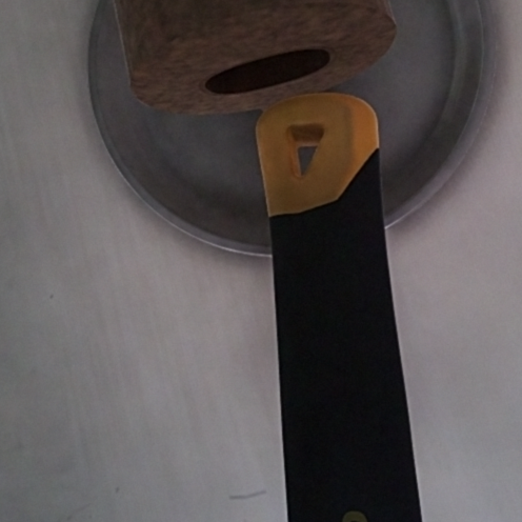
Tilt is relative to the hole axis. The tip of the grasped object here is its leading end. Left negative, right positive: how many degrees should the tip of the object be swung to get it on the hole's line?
-9°
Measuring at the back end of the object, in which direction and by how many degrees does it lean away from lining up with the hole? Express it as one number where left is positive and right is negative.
+9°
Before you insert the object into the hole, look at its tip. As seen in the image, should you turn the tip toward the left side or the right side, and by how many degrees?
The left side, 9 degrees
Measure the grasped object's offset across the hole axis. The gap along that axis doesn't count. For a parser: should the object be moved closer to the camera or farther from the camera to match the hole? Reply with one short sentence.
It should be moved farther from the camera.
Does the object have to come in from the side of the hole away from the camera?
No
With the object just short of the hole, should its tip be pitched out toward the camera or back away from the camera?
Out toward the camera
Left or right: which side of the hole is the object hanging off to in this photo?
right
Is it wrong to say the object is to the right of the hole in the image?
No
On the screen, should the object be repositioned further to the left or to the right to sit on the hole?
It should be repositioned further to the left.
